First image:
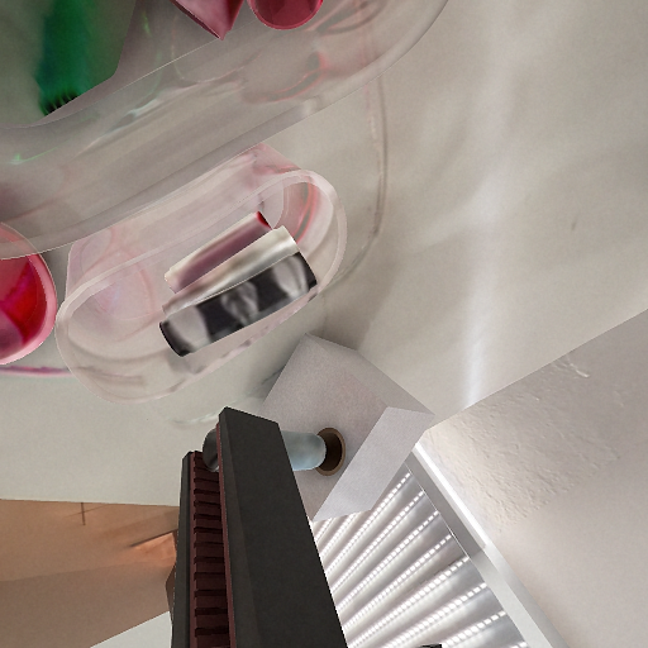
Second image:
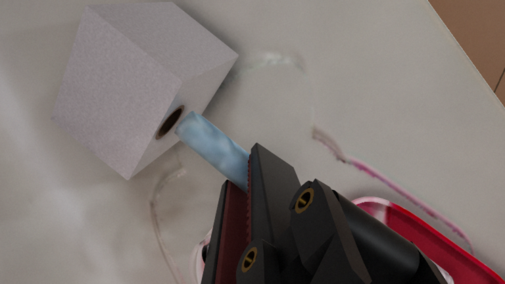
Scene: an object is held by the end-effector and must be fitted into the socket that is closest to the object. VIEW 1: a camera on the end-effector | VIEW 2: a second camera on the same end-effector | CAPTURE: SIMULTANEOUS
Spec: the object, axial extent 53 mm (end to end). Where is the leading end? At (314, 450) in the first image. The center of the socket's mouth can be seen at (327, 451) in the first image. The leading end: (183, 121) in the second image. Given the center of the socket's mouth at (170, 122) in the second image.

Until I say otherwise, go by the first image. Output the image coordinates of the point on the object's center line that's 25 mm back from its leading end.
(273, 450)
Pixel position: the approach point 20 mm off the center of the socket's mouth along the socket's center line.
(297, 451)
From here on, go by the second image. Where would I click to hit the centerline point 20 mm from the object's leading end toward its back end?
(215, 147)
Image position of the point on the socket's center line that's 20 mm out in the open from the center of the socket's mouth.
(203, 149)
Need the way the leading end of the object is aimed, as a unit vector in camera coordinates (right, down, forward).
[-0.78, -0.63, -0.01]
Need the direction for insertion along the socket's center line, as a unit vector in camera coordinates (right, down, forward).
[-0.78, -0.62, 0.00]
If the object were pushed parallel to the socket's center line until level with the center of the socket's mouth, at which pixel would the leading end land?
(176, 116)
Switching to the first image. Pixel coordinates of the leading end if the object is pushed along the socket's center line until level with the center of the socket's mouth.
(320, 450)
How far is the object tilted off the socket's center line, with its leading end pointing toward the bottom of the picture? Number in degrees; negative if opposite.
+1
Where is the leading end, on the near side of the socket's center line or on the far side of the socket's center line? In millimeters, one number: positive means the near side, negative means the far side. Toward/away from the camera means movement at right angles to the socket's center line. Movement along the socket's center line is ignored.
-4.3
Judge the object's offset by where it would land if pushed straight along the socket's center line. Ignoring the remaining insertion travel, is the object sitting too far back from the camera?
Yes.
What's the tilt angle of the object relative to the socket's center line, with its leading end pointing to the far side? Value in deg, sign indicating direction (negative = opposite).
0
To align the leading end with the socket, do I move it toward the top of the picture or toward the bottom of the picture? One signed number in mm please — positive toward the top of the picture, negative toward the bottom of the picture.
-0.2
